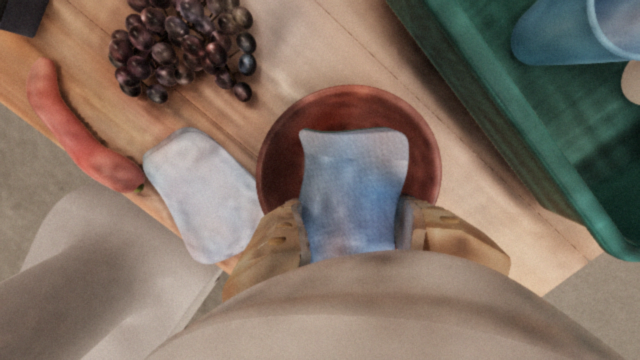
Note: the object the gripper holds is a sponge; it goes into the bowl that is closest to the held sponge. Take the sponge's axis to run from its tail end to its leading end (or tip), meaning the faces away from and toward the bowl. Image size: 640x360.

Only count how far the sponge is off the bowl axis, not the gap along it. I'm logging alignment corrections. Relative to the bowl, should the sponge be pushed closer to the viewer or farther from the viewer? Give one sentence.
It should be pushed closer to the viewer.
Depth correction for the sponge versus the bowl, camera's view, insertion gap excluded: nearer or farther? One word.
nearer
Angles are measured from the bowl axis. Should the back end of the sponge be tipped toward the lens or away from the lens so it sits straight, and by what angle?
Toward the lens, 3°
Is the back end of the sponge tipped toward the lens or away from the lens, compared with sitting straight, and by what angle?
Away from the lens, 3°
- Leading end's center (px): [348, 204]
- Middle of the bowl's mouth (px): [345, 182]
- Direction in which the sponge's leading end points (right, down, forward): [0.09, -0.29, 0.95]
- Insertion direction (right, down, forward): [0.08, -0.24, 0.97]
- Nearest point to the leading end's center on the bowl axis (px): [345, 186]
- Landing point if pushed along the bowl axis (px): [347, 200]
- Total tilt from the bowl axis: 3°
